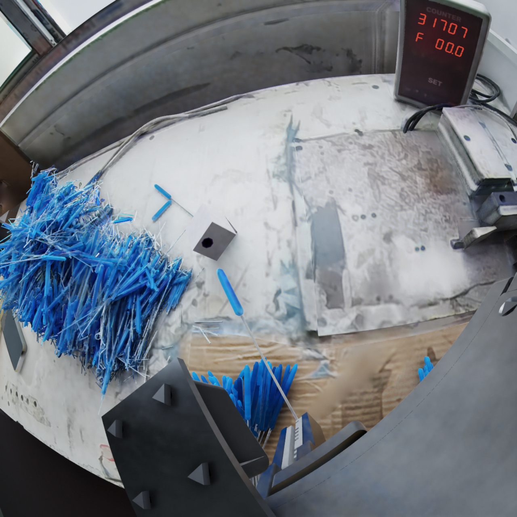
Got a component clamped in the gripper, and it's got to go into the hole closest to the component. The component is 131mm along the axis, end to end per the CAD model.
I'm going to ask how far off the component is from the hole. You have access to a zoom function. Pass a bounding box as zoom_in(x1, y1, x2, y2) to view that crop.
zoom_in(160, 210, 260, 310)
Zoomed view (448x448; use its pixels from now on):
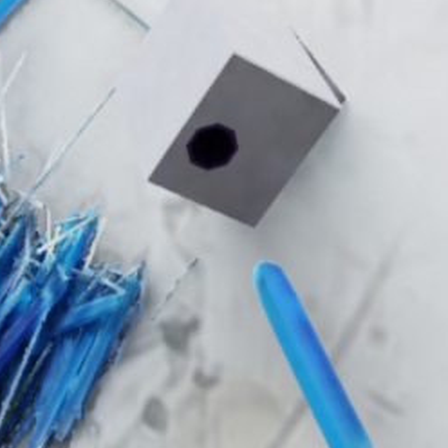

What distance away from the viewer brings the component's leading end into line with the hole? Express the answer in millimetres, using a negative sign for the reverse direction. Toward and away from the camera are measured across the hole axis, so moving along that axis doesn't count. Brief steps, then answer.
Leading end at x=262, y=266, hole at x=212, y=147
Gap along the axis ≈ 29.5 mm
Pushed straight in, it lands at x=223, y=176
Its miss has a component of 31.5 px away from the viewer
Scale that way ≈ 4.39 px/mm
Offset = 31.5 / 4.39 = 7.2 mm
Answer: -7.2

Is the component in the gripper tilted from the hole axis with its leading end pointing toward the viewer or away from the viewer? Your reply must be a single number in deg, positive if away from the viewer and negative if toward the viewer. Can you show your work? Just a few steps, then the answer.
If it were straight, the component would be seen about 39° from end-on
It's seen about 48° from end-on
Its back end leans 48 - 39 = 9° away from the viewer, so its leading end points toward the viewer
Answer: -9
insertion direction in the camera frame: [-0.38, -0.55, 0.75]
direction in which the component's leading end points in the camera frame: [-0.42, -0.65, 0.63]
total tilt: 9°
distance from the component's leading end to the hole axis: 7.2 mm
